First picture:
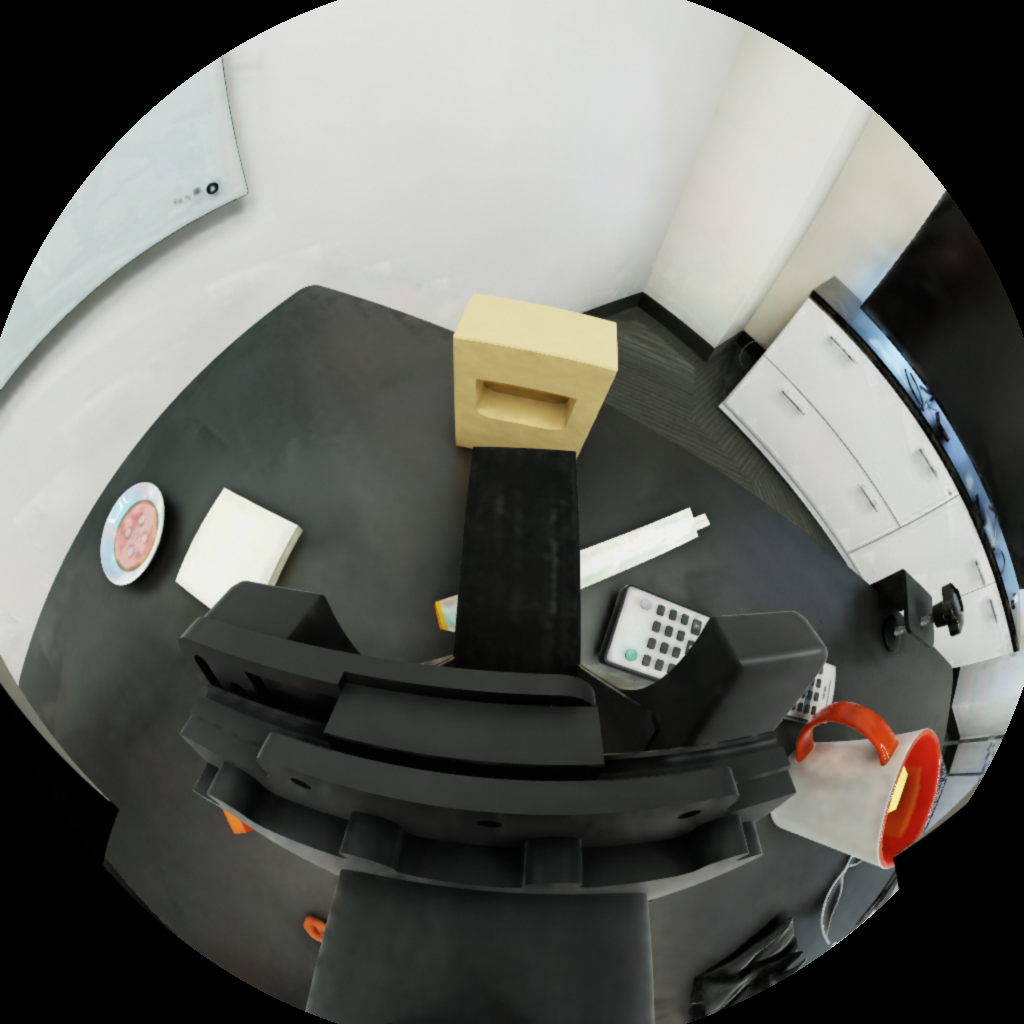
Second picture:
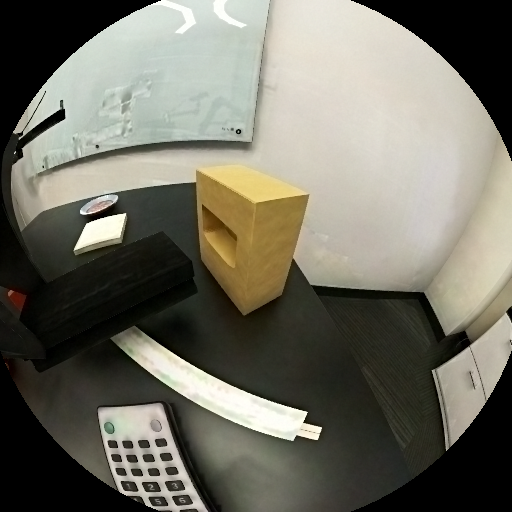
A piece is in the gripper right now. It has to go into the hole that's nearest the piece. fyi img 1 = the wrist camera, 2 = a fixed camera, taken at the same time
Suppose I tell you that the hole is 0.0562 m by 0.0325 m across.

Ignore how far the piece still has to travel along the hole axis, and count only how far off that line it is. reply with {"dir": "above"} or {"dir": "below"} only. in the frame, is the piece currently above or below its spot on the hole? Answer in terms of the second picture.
{"dir": "below"}
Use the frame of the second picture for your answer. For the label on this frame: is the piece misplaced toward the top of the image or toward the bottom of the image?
Bottom
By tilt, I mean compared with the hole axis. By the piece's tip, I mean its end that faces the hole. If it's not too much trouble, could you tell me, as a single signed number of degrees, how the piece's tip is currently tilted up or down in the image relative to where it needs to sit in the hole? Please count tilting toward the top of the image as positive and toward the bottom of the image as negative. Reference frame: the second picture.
+4°
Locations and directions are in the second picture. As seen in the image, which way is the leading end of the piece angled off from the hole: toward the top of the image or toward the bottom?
top
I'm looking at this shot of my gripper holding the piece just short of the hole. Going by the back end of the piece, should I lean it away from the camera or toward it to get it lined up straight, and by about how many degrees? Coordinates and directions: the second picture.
Away from the camera, 6°
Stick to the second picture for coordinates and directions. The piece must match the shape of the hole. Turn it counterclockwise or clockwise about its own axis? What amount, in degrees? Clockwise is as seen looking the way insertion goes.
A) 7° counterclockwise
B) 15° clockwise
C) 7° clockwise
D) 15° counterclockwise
C
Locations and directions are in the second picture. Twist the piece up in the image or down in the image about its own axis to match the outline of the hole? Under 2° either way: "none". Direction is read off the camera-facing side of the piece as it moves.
down
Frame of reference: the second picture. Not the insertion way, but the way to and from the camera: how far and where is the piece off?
1 mm too close to the camera
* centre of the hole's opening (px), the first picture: (522, 406)
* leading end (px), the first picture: (523, 462)
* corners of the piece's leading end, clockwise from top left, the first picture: (472, 445), (576, 449), (569, 478), (477, 474)
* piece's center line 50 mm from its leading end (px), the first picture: (520, 549)
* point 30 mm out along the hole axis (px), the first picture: (514, 448)
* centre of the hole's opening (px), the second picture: (216, 235)
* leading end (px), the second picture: (179, 260)
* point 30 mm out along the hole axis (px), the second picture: (180, 246)
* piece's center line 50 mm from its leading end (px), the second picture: (114, 289)
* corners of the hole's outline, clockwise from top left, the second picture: (201, 203), (237, 235), (235, 272), (203, 235)
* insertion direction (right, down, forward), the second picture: [0.80, -0.31, 0.52]
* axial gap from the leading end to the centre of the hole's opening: 34 mm
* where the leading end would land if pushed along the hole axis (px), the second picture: (220, 246)
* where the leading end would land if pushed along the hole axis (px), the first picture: (532, 415)
